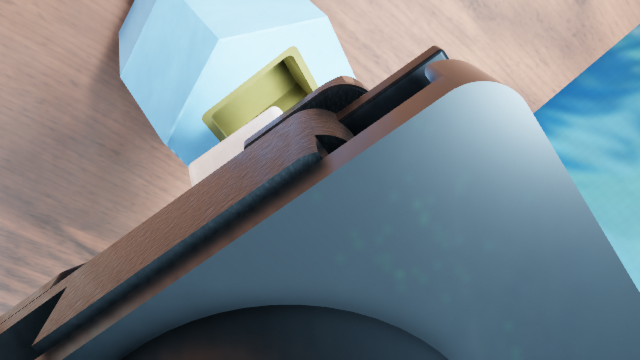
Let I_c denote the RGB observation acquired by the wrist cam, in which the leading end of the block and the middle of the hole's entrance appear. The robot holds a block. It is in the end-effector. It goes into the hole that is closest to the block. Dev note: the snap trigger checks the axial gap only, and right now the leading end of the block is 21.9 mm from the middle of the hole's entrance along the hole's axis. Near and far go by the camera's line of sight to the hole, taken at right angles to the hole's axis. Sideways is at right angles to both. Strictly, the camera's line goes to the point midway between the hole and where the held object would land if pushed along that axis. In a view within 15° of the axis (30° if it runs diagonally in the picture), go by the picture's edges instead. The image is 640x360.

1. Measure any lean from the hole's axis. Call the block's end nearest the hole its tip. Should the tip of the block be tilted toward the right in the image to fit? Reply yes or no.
no
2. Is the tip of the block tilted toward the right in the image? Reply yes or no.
yes
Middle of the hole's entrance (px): [270, 114]
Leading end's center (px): [260, 166]
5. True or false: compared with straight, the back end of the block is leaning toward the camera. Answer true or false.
true
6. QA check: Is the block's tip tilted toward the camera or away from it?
The tip is tilted 13° away from the camera.
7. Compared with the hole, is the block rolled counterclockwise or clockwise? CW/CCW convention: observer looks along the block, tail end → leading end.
Counterclockwise
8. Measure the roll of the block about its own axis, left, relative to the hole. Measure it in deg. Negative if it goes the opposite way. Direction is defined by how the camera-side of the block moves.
+6
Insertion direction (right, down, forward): [-0.53, -0.62, 0.58]
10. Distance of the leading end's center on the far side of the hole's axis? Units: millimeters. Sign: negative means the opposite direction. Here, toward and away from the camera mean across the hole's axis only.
-9.3
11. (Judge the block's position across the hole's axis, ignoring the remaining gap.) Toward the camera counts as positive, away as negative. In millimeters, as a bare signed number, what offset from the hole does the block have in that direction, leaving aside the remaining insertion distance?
9.3
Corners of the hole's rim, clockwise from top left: [209, 116], [291, 52], [324, 112], [252, 168]
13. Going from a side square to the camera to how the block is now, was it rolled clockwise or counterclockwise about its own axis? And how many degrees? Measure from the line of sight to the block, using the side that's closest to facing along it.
Counterclockwise, 20 degrees
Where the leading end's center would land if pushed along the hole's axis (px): [226, 123]
